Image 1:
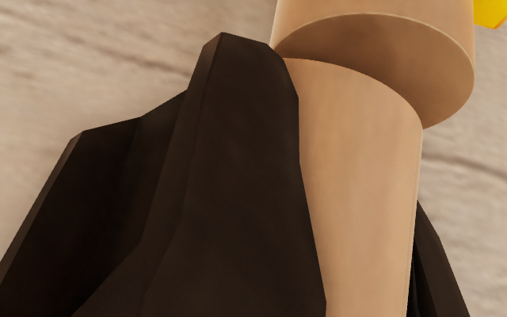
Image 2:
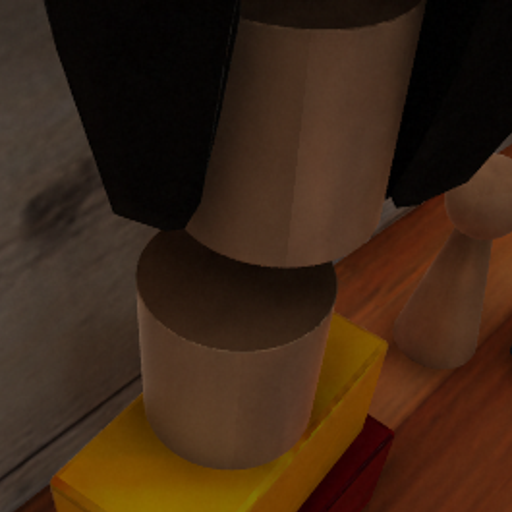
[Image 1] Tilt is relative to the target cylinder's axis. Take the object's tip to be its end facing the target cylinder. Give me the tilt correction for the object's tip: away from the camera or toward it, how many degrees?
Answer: Away from the camera, 2°

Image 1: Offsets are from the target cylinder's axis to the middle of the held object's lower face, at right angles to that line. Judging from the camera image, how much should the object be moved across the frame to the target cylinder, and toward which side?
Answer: 7.0 mm toward the right

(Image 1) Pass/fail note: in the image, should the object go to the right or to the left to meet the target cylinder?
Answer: To the right

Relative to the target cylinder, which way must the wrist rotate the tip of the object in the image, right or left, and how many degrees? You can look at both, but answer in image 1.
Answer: Left, 3 degrees

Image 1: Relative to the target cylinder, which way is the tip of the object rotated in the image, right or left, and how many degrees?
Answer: Right, 3 degrees

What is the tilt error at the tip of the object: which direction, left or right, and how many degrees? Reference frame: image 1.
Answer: Right, 3°

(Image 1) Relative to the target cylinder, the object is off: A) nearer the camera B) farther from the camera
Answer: A

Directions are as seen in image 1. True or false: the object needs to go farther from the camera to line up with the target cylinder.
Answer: True

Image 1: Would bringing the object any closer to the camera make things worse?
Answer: Yes
